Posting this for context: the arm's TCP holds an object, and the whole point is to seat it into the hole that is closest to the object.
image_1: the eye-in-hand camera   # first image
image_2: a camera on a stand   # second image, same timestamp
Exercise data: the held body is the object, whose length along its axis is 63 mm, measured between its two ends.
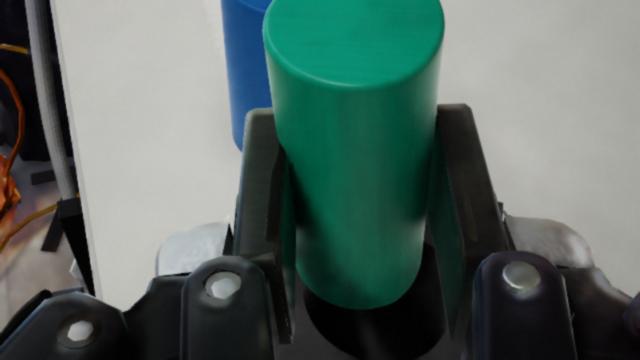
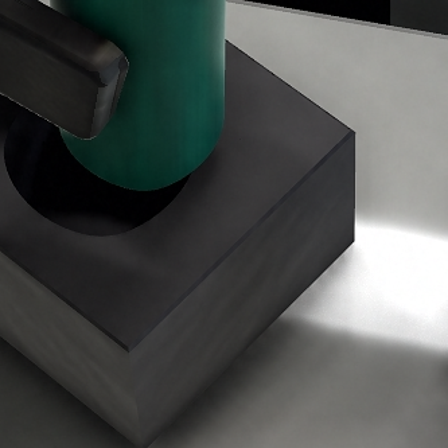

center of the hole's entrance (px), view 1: (380, 290)
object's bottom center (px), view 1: (359, 253)
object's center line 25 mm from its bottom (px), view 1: (357, 179)
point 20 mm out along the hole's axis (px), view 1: (389, 238)
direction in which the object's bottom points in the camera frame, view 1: [0.05, 0.63, 0.78]
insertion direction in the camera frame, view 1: [-0.03, 0.62, 0.78]
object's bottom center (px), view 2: (141, 125)
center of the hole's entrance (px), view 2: (101, 151)
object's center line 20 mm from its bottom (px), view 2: (139, 50)
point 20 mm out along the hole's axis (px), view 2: (92, 85)
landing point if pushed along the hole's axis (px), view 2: (143, 144)
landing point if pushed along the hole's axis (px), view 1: (357, 268)
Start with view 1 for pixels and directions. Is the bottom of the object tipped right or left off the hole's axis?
right
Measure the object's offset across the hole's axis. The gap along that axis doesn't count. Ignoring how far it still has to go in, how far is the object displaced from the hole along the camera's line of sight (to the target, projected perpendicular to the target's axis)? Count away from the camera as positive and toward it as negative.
+4.6 mm
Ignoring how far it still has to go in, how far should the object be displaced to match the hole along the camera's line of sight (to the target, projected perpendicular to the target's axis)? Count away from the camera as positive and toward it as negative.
-4.6 mm
